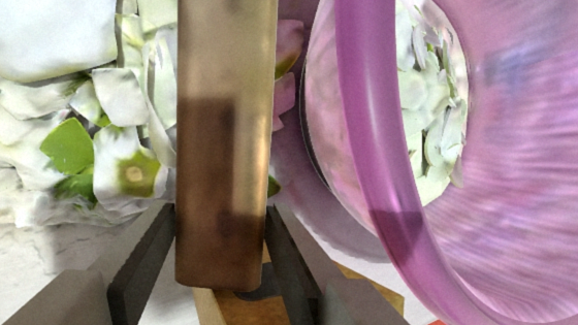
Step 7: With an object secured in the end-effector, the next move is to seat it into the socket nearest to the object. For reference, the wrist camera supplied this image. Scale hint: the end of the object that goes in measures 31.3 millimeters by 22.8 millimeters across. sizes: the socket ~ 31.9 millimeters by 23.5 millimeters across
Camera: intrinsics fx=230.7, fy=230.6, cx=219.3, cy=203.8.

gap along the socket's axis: 1.8 mm
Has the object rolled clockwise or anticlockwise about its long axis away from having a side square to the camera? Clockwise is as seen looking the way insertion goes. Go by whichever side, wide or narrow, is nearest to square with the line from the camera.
clockwise
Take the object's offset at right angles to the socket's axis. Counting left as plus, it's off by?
20.7 mm
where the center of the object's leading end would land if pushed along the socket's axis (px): (219, 280)
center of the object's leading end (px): (218, 276)
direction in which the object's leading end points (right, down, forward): [-0.03, 0.99, 0.16]
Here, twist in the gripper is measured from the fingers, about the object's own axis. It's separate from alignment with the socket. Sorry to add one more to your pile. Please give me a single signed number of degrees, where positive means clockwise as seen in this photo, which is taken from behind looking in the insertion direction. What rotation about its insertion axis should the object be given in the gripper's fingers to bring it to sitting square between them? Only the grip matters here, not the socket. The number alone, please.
-7
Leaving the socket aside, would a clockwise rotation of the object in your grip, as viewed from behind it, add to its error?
Yes
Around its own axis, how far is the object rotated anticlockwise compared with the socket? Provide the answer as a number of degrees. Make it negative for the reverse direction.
-22
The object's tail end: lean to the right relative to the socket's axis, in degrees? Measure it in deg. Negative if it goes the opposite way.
7
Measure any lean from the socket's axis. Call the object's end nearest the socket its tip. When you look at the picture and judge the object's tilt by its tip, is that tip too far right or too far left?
The tip is too far left.
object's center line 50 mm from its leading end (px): (223, 143)
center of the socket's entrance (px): (272, 276)
